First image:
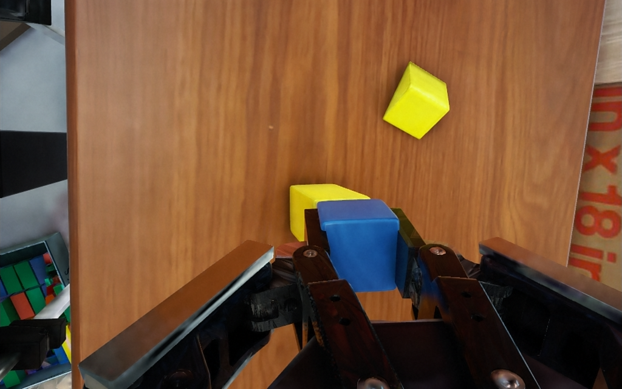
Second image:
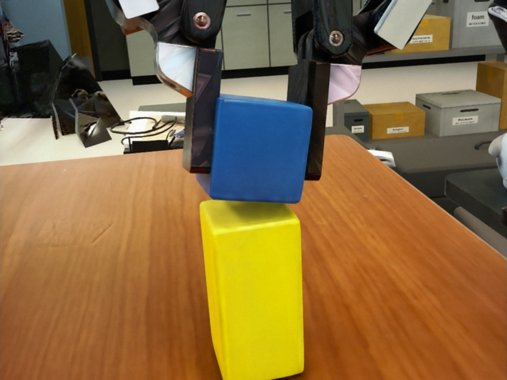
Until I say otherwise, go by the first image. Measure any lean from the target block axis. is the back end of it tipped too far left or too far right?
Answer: left
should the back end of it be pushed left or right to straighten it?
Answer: right
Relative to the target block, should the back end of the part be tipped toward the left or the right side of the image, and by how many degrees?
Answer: Toward the right side, 11 degrees
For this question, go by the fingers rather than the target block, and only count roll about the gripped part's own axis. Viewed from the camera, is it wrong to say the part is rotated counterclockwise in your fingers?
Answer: No
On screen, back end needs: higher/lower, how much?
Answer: Higher, 6°
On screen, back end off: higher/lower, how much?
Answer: Lower, 6°
